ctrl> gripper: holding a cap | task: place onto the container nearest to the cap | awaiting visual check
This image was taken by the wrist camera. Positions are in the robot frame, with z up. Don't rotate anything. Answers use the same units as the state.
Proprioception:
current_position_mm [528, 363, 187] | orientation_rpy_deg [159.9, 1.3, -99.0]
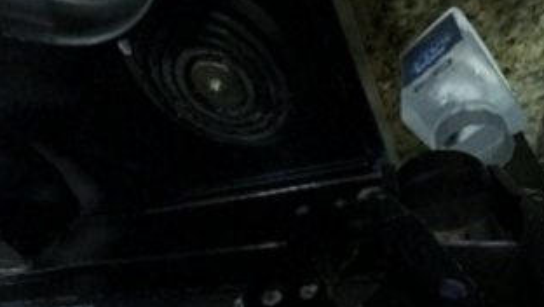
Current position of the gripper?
[528, 363, 187]
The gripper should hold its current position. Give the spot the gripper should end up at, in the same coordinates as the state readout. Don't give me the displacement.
[528, 363, 187]
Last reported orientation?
[159.9, 1.3, -99.0]
